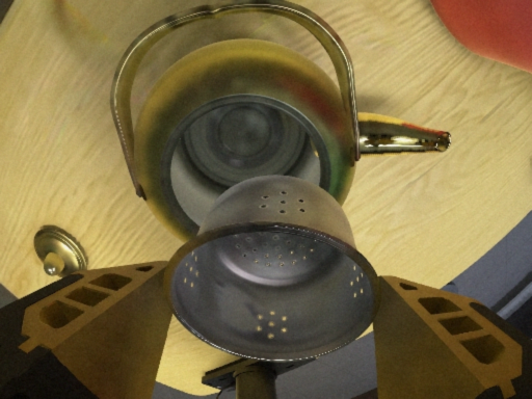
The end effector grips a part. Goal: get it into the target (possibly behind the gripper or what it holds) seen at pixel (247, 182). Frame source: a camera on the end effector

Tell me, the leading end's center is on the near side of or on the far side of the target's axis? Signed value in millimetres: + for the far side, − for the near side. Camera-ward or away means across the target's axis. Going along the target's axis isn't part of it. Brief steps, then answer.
Leading end at [277, 236], target at [247, 182]
Gap along the axis ≈ 14.1 mm
Pushed straight in, it lands at [273, 219]
Its miss has a component of 40.3 px to the far side
Scale that way ≈ 1.82 px/mm
Offset = 40.3 / 1.82 = 22.1 mm
Answer: +22.1
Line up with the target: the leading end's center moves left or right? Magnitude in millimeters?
left, 10.3 mm
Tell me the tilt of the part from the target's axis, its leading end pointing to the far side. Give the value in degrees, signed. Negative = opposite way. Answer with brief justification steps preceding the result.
If it were straight, the part would be seen about 38° from end-on
It's seen about 38° from end-on
Its tail end leans 38 - 38 = 0°
Answer: 0
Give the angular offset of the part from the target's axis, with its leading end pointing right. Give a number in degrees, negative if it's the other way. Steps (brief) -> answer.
Leading end at [277, 236]
30 mm back along its center line: [273, 286]
If it were straight, that would be at [286, 286]
The difference has a component of 12.9 px left
At about 2.74 px/mm, that's 12.9 / 2.74 = 4.7 mm
Its tail end leans asin(4.7 / 30) = 9° that way, so its leading end points right
Answer: +9
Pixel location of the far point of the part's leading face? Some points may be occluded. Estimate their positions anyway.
[281, 282]
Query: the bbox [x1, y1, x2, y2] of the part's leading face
[211, 175, 343, 282]
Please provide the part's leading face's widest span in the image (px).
132 px
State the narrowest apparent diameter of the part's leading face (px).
105 px
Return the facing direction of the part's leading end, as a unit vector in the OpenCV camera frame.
[0.08, -0.49, 0.87]
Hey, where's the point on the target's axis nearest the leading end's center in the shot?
[247, 197]
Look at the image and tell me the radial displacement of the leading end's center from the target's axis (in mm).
24.4 mm
